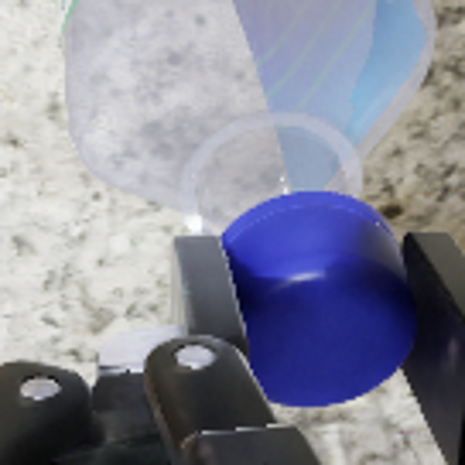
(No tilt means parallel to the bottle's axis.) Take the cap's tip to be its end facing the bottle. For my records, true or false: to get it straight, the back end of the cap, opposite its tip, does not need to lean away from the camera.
False
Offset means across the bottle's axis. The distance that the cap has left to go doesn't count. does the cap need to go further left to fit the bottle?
yes
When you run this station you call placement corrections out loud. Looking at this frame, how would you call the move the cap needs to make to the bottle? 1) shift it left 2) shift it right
1
